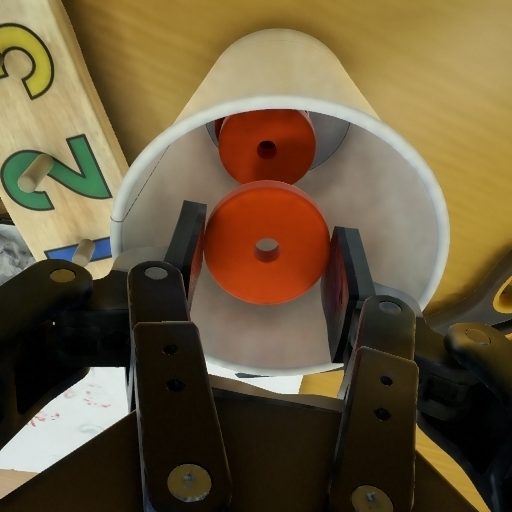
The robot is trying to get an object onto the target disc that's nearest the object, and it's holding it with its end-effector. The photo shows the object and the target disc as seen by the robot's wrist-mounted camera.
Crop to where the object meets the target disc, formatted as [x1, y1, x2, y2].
[130, 100, 390, 360]
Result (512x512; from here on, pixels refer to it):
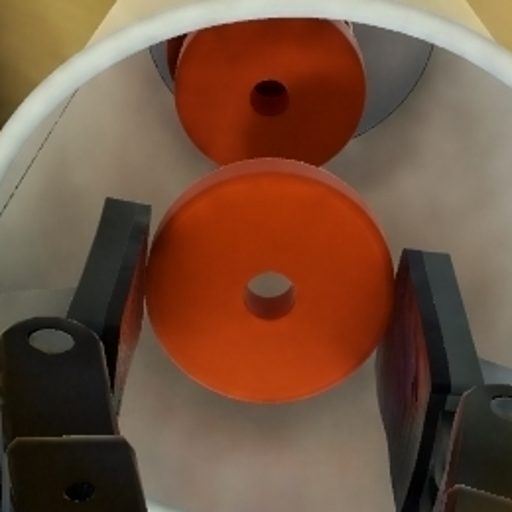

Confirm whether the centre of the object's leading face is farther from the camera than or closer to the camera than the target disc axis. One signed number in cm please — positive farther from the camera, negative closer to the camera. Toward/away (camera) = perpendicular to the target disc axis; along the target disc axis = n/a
0.2

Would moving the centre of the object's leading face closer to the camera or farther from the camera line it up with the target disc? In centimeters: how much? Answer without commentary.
0.2 cm closer

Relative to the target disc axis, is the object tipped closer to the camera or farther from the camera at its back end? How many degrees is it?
12° closer

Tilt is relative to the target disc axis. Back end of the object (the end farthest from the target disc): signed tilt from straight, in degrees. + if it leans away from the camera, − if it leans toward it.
-12°

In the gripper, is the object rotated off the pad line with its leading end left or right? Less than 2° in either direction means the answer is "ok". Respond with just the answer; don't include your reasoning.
ok

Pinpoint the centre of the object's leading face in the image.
(268, 271)

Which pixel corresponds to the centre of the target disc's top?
(270, 99)

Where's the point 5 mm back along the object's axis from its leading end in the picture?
(269, 283)

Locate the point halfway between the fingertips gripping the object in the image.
(269, 282)

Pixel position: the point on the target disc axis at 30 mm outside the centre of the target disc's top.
(268, 178)

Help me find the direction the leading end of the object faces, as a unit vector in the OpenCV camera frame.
[0.00, -0.41, 0.91]

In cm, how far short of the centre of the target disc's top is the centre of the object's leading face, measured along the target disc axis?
5.5 cm

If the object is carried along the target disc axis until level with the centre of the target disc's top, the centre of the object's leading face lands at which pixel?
(271, 109)

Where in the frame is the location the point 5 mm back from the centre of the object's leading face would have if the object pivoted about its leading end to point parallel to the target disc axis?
(268, 289)

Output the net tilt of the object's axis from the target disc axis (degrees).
12
